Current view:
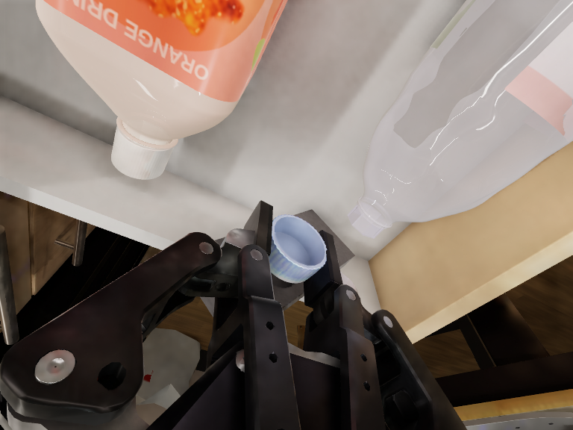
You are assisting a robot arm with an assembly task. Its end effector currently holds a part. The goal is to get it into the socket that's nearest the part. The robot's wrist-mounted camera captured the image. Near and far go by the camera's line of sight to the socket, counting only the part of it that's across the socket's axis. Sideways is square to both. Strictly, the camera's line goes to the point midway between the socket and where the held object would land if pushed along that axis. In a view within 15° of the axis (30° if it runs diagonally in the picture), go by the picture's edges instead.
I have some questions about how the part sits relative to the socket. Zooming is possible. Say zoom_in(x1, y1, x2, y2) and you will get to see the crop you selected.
zoom_in(190, 190, 370, 370)
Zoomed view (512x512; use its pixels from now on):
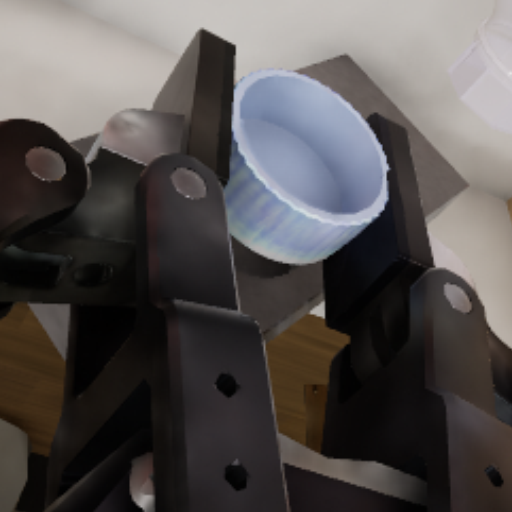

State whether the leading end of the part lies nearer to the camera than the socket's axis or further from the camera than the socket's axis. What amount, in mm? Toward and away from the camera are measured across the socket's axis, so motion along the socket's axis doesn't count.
20 mm nearer

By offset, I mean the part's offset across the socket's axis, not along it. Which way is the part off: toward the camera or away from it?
Toward the camera, 20 mm.
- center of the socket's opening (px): (244, 208)
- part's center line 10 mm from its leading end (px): (299, 154)
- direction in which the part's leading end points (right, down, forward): [-0.51, 0.64, 0.58]

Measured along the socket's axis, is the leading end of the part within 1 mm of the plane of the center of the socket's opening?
no
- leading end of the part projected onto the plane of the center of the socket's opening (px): (206, 265)
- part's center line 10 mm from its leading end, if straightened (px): (298, 152)
